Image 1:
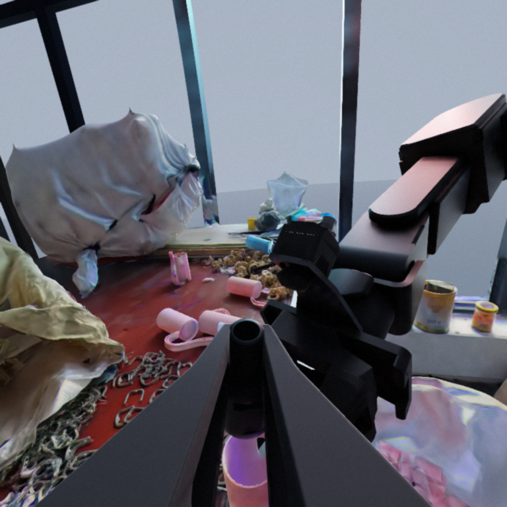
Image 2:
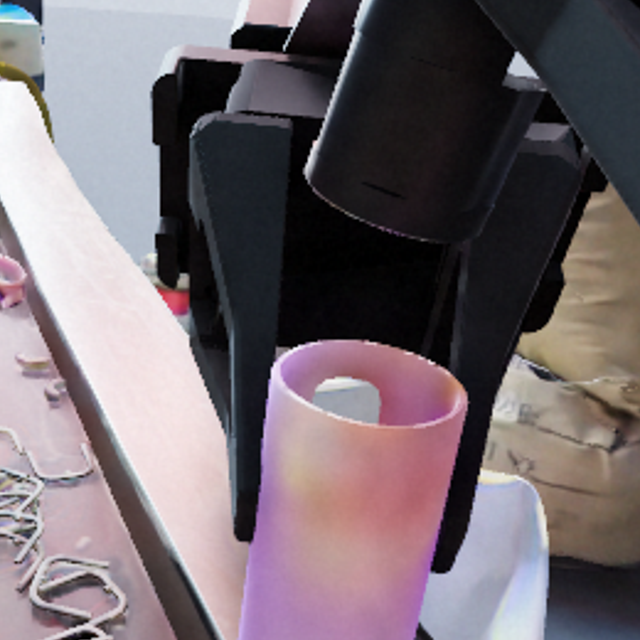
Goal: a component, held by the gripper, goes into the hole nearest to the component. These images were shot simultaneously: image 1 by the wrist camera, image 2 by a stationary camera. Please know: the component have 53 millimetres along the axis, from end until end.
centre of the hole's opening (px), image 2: (368, 380)

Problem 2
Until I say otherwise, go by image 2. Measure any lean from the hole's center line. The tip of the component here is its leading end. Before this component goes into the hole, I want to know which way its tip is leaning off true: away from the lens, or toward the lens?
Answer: Away from the lens
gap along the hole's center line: 29 mm
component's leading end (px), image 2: (390, 203)

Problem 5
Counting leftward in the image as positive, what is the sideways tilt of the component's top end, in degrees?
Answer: -12°
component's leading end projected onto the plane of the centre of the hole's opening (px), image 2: (361, 375)
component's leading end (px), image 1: (246, 409)
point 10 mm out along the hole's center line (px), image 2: (378, 323)
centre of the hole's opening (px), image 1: (251, 453)
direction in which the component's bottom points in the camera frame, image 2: [-0.26, 0.85, 0.46]
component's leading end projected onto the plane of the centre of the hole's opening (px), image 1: (251, 450)

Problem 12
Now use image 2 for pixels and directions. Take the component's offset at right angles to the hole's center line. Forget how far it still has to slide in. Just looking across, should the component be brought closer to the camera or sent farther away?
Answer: closer

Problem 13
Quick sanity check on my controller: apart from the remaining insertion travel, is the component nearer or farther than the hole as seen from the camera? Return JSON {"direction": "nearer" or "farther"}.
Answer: {"direction": "farther"}
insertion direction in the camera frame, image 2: [-0.08, 0.91, 0.40]
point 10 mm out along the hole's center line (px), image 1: (249, 439)
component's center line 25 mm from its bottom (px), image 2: (457, 35)
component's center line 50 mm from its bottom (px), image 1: (246, 335)
